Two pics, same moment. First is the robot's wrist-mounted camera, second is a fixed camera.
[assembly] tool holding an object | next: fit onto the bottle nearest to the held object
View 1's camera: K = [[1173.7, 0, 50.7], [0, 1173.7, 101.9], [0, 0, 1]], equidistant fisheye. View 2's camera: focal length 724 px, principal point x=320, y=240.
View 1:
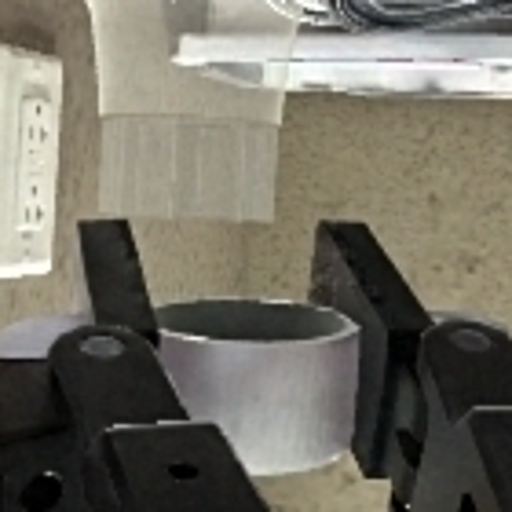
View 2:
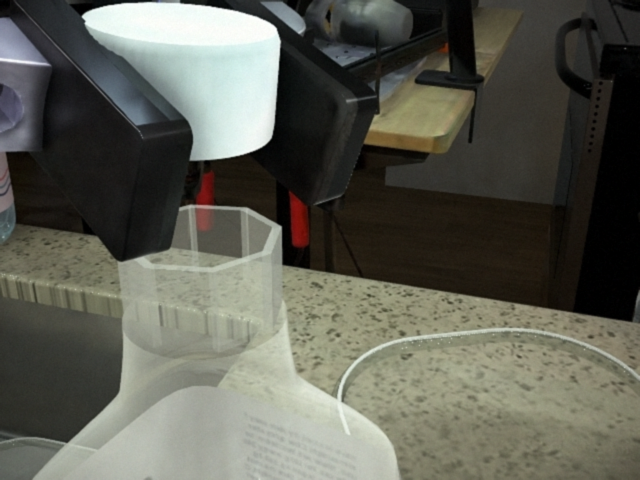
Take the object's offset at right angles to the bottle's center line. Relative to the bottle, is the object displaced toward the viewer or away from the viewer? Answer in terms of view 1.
Toward the viewer

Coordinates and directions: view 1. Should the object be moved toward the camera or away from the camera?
away from the camera

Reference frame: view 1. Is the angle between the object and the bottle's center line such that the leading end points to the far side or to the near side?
near side

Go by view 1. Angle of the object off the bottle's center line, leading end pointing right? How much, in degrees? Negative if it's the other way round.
-1.2
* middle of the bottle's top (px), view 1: x=184, y=216
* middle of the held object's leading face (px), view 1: x=246, y=319
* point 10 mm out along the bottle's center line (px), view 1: x=180, y=287
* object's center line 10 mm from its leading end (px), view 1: x=242, y=392
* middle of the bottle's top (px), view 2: x=200, y=235
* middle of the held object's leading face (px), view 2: x=180, y=126
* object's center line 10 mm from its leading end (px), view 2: x=181, y=65
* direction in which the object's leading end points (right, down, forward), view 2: [-0.10, 0.88, 0.46]
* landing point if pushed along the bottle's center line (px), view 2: x=185, y=198
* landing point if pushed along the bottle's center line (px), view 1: x=252, y=223
